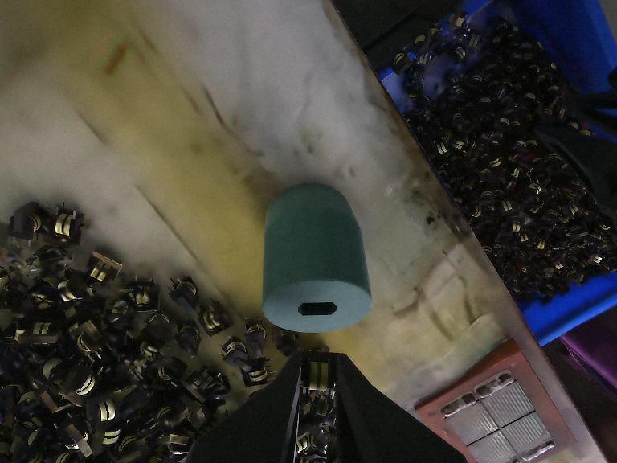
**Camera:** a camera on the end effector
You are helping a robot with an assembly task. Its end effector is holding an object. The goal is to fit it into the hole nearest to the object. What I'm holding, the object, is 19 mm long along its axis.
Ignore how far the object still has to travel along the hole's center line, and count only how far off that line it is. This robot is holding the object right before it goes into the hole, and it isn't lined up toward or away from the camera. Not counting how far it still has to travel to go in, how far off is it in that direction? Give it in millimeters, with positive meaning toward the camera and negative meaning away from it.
-5 mm
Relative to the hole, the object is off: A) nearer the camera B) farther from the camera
B
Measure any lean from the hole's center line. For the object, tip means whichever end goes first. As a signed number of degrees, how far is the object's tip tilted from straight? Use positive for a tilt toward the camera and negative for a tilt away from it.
+4°
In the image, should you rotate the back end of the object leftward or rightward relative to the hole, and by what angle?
Rightward, 5°
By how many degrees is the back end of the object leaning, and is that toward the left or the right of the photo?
5°, toward the left.
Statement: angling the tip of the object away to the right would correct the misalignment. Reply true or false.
false
